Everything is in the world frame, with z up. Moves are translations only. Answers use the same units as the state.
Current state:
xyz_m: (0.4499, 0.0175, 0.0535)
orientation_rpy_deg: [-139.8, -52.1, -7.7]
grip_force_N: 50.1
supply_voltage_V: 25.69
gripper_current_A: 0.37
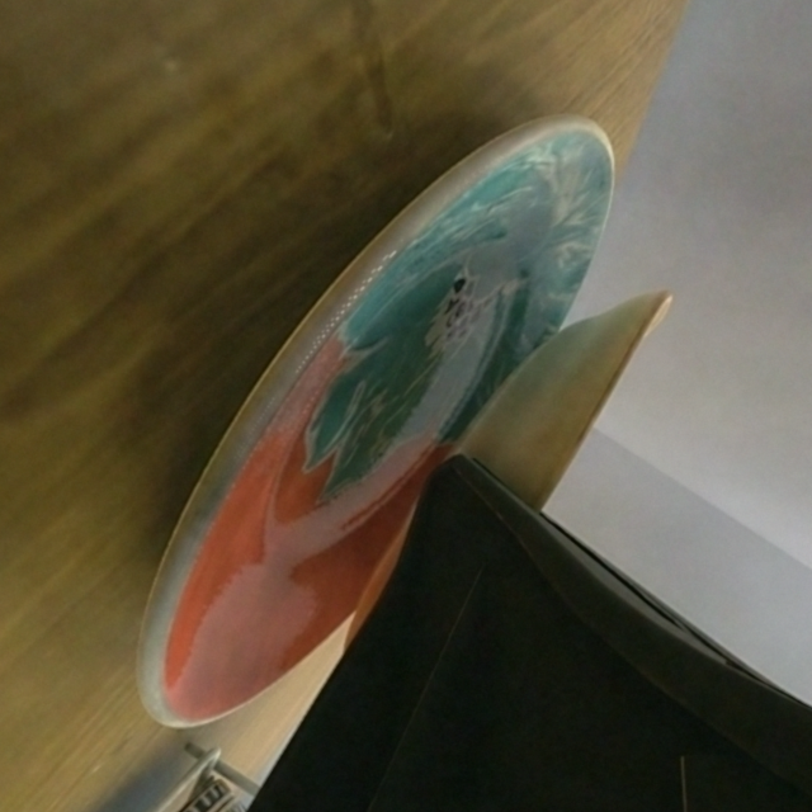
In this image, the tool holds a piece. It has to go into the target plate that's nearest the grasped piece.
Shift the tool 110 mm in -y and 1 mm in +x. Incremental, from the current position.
(0.0010, -0.1100, 0.0000)
